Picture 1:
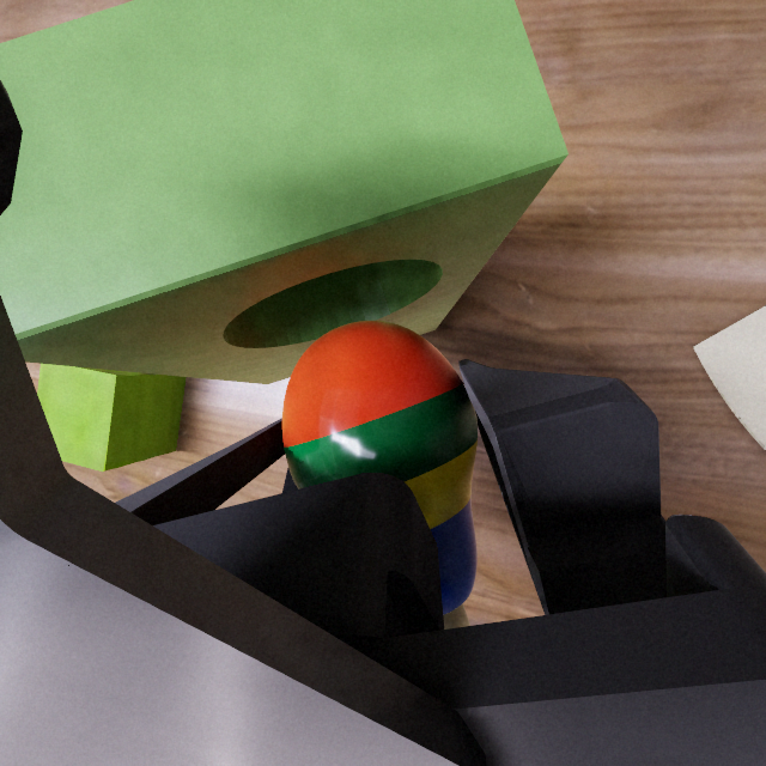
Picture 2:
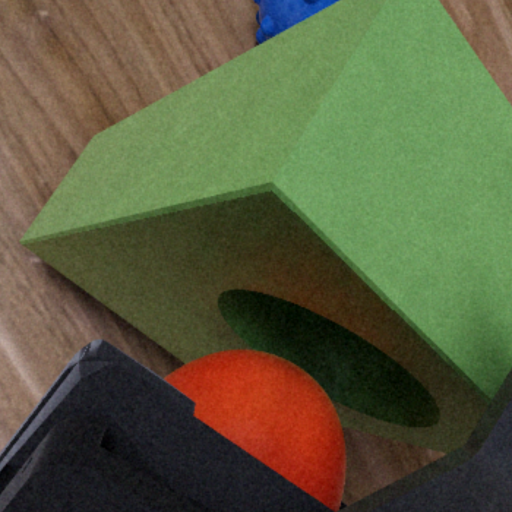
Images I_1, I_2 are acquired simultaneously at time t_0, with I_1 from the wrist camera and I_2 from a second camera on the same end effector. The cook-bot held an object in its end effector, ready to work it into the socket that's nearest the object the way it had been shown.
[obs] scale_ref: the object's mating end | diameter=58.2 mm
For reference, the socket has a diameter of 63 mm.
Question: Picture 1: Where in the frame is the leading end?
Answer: (344, 326)

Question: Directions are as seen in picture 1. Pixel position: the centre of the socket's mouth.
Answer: (337, 311)

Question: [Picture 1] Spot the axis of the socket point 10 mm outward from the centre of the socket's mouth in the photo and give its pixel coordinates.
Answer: (348, 344)

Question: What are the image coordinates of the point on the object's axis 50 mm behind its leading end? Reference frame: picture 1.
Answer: (395, 475)

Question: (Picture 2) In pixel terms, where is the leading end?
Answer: (291, 365)

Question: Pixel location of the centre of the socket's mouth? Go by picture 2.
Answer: (324, 363)

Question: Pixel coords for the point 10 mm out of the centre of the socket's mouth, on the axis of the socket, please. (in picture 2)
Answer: (305, 396)

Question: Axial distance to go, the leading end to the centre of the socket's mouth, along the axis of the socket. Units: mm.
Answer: 2.2 mm

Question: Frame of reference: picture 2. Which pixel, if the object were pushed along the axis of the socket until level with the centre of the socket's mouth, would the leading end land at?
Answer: (295, 359)

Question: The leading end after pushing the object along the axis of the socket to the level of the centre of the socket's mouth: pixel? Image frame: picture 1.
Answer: (342, 320)

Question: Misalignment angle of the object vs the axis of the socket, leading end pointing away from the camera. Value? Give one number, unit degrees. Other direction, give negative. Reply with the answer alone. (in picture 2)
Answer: -1

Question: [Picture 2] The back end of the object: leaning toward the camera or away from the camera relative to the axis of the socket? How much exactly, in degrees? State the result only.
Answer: Away, 1°

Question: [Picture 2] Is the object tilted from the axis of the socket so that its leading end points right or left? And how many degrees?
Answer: 0°

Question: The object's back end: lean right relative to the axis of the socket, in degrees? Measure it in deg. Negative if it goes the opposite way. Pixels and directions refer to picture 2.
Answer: 0

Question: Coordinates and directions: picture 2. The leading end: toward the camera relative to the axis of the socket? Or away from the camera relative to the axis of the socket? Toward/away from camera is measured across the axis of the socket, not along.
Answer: Away
